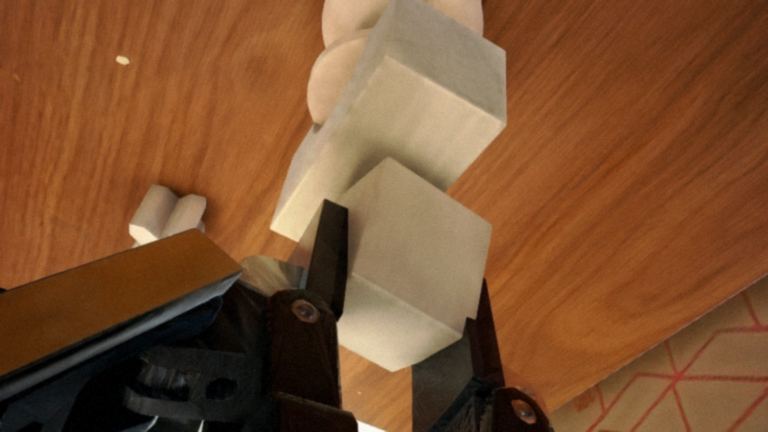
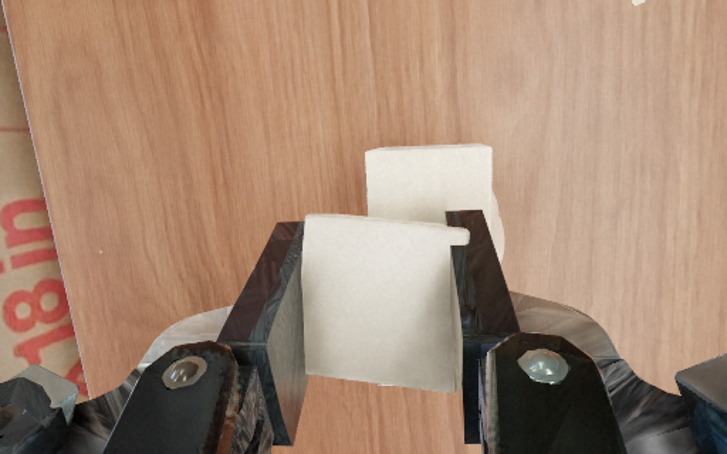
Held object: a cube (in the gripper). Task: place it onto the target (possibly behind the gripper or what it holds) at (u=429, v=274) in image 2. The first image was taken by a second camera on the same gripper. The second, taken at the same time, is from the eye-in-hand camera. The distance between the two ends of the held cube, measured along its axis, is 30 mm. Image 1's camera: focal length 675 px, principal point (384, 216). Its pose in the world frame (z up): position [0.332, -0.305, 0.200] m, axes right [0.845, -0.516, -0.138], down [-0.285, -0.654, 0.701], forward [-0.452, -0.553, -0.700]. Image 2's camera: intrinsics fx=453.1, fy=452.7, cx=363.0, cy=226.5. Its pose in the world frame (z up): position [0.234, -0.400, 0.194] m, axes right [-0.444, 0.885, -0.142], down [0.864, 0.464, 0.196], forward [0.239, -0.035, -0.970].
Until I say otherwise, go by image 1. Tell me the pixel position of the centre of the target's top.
(375, 183)
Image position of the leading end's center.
(405, 215)
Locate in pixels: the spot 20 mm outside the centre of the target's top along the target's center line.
(361, 247)
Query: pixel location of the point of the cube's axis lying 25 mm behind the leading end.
(377, 309)
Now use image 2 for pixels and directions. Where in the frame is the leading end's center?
(391, 278)
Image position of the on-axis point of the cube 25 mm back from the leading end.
(383, 296)
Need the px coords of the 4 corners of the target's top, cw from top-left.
(364, 150), (493, 145), (491, 390), (374, 386)
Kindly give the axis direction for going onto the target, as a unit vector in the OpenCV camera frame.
[0.14, -0.20, 0.97]
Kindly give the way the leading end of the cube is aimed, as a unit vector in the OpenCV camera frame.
[0.12, -0.02, 0.99]
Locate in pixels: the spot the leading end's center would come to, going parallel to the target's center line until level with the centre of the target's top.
(392, 273)
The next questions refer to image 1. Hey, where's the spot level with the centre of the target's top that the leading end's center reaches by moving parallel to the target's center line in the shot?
(407, 201)
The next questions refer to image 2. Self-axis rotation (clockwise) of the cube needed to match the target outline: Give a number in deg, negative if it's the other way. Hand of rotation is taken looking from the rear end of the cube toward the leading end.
-7
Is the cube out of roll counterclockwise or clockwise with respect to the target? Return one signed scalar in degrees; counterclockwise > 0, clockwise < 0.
-7
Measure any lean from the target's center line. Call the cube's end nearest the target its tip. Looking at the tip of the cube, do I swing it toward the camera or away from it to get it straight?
Toward
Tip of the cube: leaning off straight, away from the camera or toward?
Away
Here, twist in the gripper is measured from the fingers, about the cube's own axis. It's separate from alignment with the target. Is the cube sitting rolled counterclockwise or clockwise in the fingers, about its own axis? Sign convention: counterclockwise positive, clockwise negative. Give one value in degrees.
-8
